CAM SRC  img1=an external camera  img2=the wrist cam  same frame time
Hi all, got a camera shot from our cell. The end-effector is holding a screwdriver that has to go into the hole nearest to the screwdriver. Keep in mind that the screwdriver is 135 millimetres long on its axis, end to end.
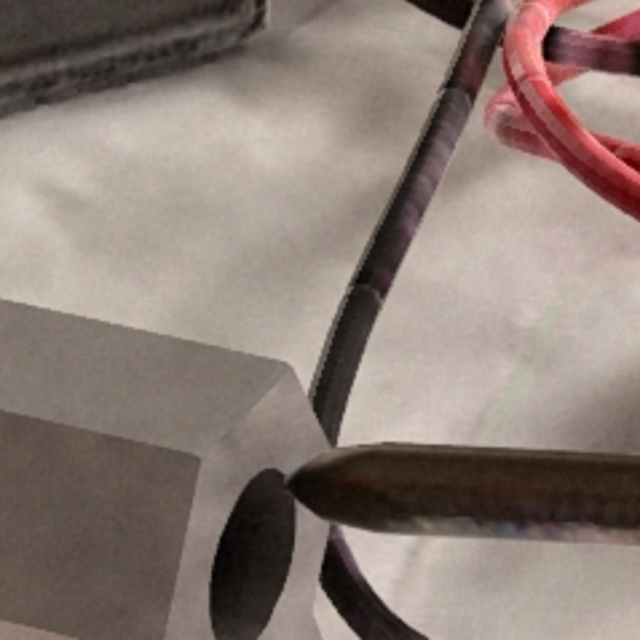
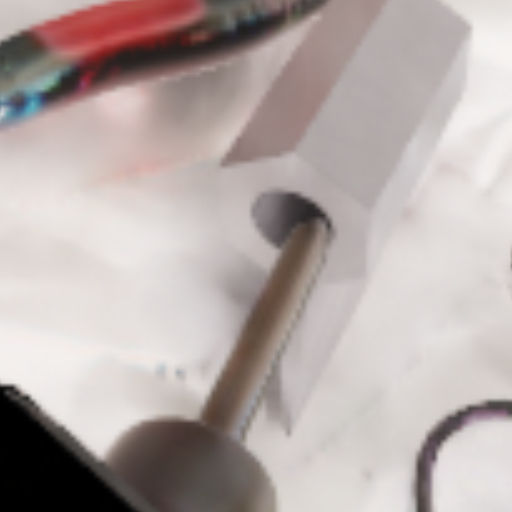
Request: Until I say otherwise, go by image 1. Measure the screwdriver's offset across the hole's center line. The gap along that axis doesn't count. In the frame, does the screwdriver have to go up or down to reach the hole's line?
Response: It has to go down in the frame.
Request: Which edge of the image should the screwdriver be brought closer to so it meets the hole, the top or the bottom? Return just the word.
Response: bottom
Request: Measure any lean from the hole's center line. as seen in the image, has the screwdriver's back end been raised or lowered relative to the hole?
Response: it's been raised.
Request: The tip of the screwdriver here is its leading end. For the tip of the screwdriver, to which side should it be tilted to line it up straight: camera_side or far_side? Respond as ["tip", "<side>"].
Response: ["tip", "camera_side"]
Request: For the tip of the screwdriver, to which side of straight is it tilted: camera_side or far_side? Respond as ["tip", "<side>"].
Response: ["tip", "far_side"]
